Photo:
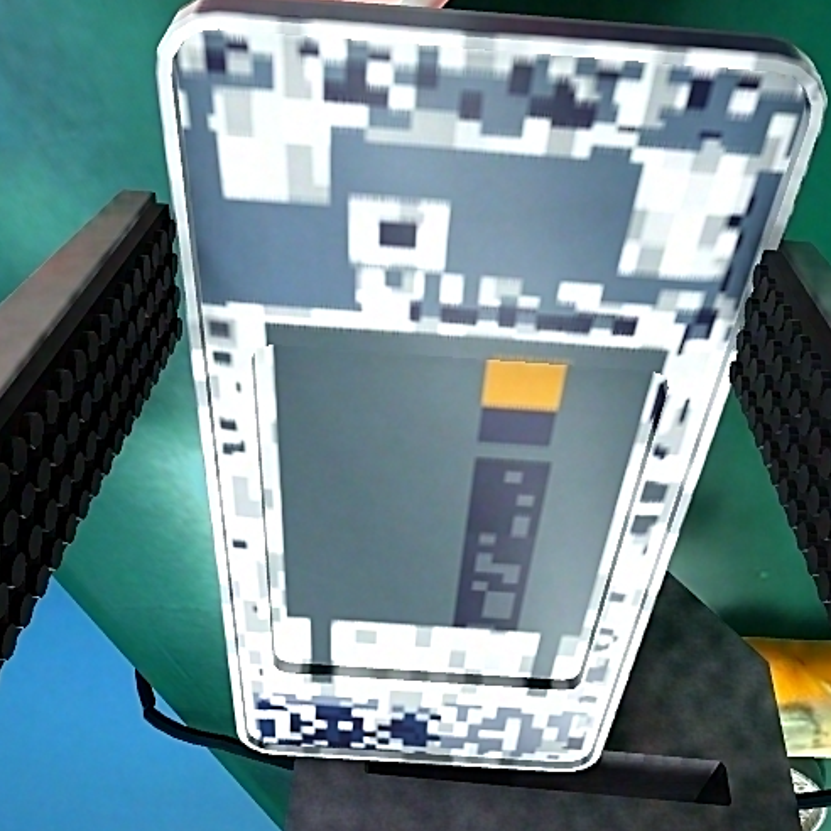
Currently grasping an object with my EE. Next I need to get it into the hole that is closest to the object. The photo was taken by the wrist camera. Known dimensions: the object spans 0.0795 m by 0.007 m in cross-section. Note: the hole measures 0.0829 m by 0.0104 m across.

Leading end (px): [418, 749]
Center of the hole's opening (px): [548, 767]
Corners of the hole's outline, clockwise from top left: [368, 728], [725, 761], [732, 806], [363, 773]
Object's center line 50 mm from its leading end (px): [432, 618]
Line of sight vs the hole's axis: 27 degrees
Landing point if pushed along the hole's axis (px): [417, 753]
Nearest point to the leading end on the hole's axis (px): [549, 764]
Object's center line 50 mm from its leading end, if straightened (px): [439, 631]
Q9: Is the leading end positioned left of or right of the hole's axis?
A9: Left
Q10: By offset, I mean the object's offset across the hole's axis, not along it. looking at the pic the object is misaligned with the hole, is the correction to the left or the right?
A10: to the right
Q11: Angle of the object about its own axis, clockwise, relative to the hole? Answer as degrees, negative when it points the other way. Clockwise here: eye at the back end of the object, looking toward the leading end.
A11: -1
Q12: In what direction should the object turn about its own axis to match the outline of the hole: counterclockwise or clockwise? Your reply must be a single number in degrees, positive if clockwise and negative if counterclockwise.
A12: 1
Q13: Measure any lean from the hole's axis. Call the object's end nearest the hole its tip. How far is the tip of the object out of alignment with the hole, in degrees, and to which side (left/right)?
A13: 2 degrees, right
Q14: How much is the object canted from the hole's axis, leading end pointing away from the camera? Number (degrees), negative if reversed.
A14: -3
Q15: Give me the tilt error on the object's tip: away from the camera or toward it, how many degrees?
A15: Toward the camera, 3°
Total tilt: 4 degrees
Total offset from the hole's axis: 29.8 mm
